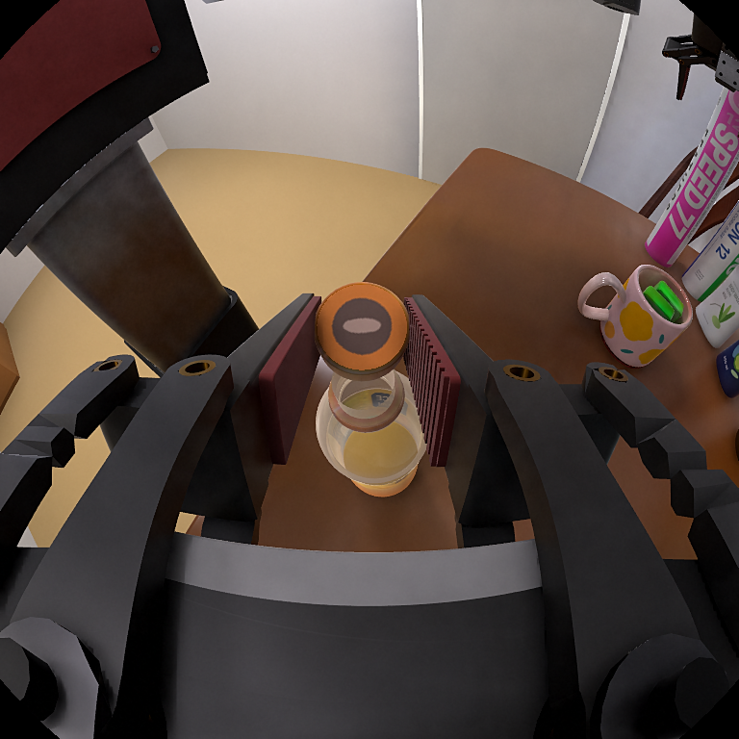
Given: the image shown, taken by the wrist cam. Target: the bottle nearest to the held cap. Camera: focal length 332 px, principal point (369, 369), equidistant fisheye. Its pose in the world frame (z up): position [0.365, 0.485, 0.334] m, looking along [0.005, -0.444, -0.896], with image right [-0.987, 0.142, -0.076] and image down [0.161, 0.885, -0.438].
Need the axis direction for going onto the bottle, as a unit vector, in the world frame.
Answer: [0.00, 0.00, -1.00]
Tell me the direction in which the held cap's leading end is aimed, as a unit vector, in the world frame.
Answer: [0.05, -0.29, -0.96]
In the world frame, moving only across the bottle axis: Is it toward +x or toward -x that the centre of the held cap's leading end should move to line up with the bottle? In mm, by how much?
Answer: +x, 2.7 mm
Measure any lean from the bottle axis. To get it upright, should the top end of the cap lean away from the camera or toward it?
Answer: away
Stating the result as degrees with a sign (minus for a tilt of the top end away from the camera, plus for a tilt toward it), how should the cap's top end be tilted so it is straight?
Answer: -17°
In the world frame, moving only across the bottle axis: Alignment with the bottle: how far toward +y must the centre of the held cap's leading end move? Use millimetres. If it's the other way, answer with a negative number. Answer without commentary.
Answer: 7.0
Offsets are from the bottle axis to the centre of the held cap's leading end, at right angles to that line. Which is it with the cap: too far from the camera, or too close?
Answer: Too far from the camera, 6.9 mm.
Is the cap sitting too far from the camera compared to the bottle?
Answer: Yes
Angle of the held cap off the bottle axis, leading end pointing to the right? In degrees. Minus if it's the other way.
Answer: -2
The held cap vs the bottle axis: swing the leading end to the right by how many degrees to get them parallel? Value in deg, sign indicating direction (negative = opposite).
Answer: 2
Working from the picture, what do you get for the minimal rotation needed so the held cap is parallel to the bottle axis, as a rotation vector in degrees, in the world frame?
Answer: [17, 3, 0]
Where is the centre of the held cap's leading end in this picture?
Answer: (362, 337)
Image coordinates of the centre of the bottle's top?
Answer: (365, 390)
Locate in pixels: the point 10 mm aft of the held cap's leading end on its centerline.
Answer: (362, 328)
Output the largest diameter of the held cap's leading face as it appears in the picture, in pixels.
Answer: 89 px
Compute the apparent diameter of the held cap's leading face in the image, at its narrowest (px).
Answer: 85 px
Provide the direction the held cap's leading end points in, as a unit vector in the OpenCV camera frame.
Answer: [-0.02, 0.17, 0.98]
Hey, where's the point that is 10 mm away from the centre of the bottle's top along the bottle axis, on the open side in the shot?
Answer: (363, 381)
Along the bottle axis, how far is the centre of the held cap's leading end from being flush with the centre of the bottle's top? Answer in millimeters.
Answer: 32.6 mm
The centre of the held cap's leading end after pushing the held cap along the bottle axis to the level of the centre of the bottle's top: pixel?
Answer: (369, 375)
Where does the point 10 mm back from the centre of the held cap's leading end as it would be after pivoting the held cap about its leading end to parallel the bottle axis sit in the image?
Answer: (359, 321)
